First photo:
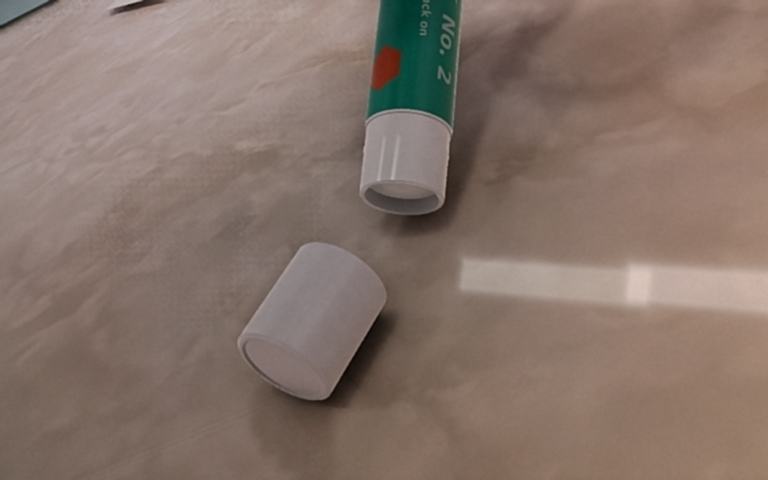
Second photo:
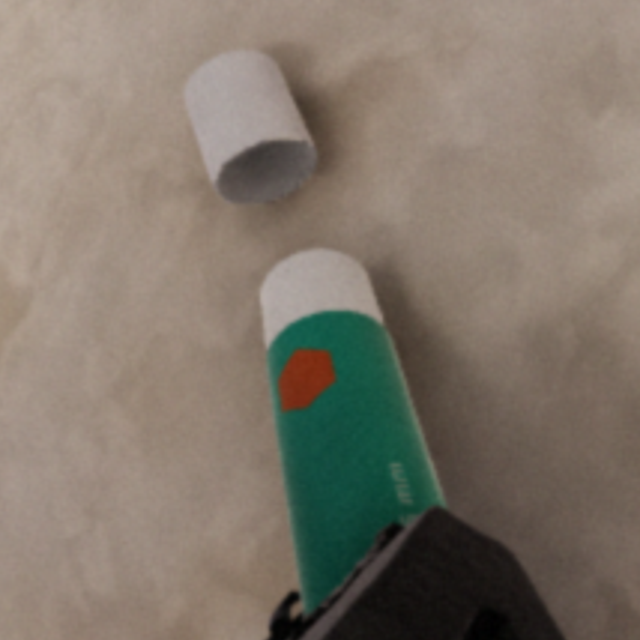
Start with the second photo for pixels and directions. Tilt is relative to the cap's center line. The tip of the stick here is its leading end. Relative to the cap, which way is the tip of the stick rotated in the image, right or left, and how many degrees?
Right, 6 degrees

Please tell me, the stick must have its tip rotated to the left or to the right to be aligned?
To the left.

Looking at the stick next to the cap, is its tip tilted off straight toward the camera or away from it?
Its tip is tilted off away from the camera.

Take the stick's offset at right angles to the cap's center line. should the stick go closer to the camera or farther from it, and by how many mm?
closer to the camera, 1.8 mm
